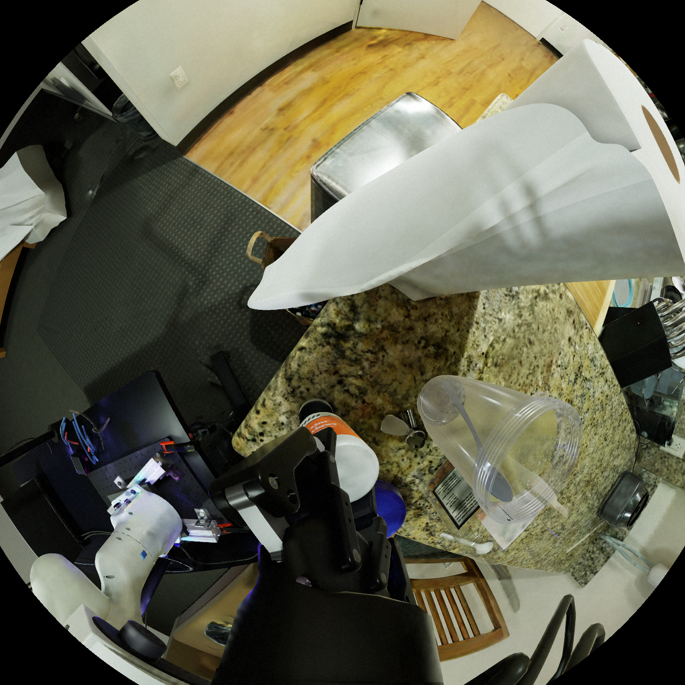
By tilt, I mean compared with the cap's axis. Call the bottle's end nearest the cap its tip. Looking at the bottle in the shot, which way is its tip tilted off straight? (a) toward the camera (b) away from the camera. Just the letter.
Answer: b

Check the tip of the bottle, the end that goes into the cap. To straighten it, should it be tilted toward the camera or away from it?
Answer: Toward the camera

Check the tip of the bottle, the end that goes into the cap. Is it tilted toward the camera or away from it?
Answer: Away from it

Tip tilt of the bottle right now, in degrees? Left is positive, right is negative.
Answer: +9°

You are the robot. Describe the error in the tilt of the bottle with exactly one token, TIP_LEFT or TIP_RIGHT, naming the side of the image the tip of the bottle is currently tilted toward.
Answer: TIP_LEFT

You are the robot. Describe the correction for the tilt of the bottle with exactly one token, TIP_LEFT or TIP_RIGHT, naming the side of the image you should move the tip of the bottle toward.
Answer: TIP_RIGHT
